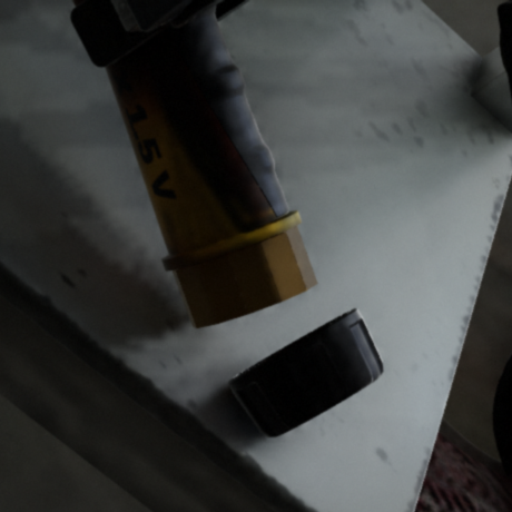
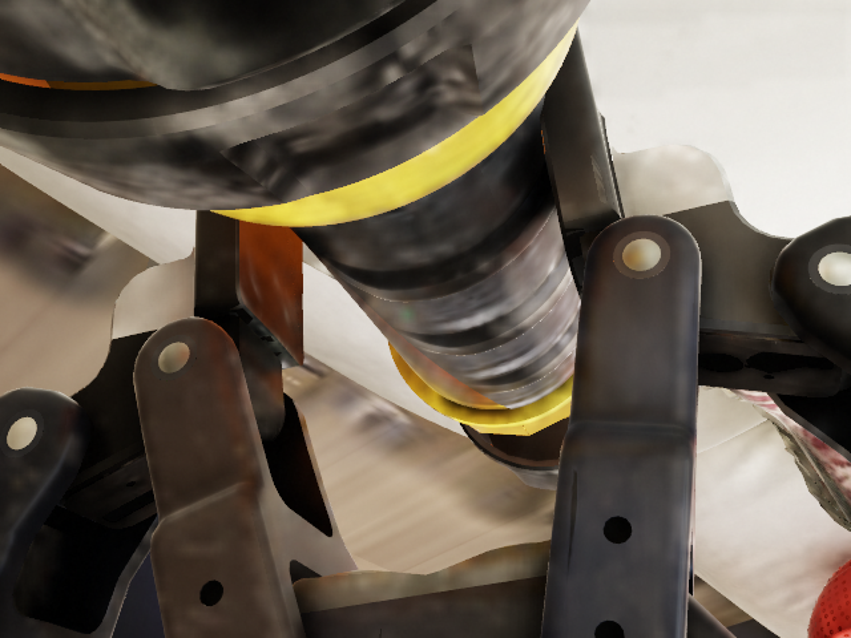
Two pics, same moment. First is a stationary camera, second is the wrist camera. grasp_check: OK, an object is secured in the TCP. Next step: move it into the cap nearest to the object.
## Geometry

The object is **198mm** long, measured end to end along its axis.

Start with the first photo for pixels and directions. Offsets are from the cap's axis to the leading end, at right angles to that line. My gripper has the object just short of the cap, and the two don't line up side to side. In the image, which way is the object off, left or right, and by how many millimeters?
Left, 4.3 mm

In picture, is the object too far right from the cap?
No

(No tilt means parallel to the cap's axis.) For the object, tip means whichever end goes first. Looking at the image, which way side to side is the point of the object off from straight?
Left

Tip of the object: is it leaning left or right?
Left.

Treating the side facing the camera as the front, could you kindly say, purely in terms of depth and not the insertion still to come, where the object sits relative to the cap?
In front of it

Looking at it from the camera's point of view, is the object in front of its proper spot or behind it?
front

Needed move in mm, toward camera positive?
-3.5 mm

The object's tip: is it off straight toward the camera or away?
Away, by 6°.

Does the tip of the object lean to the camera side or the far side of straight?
It leans to the far side, by 6°.

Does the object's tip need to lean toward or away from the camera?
It needs to lean toward the camera.
